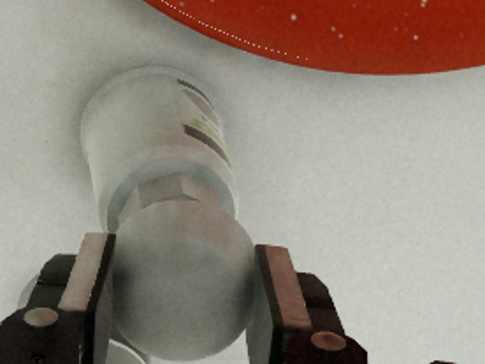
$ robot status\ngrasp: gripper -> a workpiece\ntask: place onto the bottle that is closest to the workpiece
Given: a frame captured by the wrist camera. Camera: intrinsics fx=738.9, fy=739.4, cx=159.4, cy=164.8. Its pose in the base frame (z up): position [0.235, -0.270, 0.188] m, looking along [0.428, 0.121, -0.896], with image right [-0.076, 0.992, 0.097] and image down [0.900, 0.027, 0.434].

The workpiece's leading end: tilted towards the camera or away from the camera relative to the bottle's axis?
away

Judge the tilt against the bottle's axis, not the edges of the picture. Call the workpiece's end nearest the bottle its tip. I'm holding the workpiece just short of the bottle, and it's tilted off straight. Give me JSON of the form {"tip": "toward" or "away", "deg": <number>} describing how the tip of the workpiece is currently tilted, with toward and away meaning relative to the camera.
{"tip": "away", "deg": 3}

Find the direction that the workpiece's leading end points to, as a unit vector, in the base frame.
[0.02, 0.15, -0.99]

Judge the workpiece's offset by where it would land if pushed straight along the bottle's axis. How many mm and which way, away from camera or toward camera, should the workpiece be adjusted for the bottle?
3.6 mm away from the camera.

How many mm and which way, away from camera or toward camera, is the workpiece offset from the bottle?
3.6 mm toward the camera.

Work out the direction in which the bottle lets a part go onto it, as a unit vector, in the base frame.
[0.00, 0.00, -1.00]

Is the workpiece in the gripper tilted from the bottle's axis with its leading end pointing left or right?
right

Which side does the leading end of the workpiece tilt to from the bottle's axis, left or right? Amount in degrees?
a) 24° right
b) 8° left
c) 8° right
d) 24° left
c

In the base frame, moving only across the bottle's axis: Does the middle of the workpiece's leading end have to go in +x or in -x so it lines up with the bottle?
+x
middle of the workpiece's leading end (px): (181, 266)
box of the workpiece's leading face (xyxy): [106, 199, 257, 329]
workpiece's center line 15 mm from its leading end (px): (179, 307)
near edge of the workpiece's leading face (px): (167, 200)
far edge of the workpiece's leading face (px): (194, 328)
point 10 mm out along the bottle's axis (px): (182, 267)
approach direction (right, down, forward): [-0.10, -0.43, 0.90]
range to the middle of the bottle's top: 17.4 cm
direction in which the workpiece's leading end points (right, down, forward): [0.05, -0.41, 0.91]
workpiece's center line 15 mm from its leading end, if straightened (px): (191, 309)
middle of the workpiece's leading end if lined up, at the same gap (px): (185, 280)
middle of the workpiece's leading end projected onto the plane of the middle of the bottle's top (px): (173, 230)
